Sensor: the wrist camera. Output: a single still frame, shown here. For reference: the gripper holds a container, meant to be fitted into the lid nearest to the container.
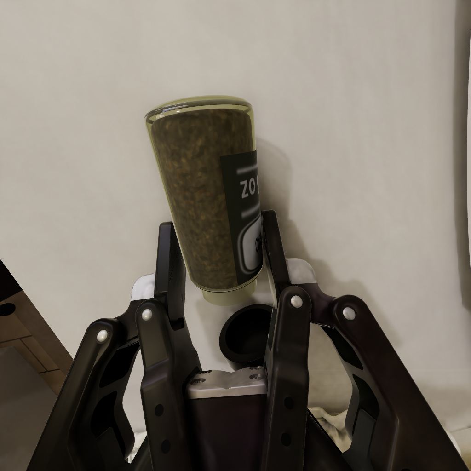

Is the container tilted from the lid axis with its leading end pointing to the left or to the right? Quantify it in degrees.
left, 13 degrees
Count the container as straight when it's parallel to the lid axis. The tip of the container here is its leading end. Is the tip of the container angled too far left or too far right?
Too far left
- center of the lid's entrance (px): (249, 328)
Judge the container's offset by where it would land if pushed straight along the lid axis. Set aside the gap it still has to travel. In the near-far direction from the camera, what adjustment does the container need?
Move it nearer the camera.
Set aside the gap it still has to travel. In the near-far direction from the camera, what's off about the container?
It's too far from the camera.
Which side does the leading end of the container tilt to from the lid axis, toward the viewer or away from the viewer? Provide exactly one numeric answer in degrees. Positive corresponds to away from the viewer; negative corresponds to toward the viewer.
+13
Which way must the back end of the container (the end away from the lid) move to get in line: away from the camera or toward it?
Away from the camera
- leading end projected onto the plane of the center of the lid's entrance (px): (248, 324)
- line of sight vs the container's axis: 49 degrees
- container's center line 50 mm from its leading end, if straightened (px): (192, 210)
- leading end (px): (228, 284)
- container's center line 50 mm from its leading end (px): (215, 206)
